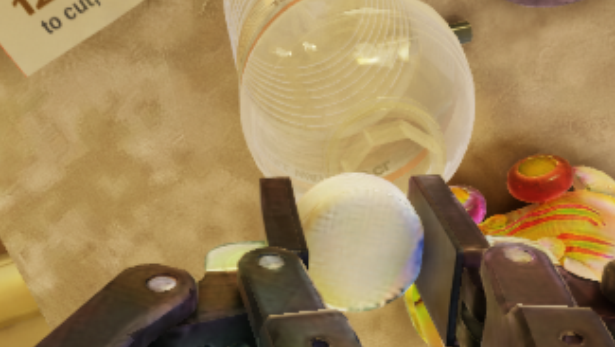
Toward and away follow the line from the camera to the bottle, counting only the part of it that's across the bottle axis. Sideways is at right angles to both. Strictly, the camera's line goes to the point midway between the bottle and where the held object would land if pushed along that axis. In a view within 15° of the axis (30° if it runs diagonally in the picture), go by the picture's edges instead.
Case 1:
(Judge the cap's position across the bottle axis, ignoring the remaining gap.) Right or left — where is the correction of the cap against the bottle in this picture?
Right
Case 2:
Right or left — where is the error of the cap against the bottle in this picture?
Left
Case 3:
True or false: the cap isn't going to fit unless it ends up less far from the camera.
True
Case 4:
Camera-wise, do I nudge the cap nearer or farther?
nearer
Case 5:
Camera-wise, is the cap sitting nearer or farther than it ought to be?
farther
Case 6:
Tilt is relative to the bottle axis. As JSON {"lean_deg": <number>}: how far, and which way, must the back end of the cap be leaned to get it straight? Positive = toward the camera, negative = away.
{"lean_deg": -8}
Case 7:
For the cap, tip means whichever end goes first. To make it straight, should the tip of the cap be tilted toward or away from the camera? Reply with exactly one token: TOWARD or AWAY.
TOWARD
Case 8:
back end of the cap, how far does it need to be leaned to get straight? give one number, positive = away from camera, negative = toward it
+8°
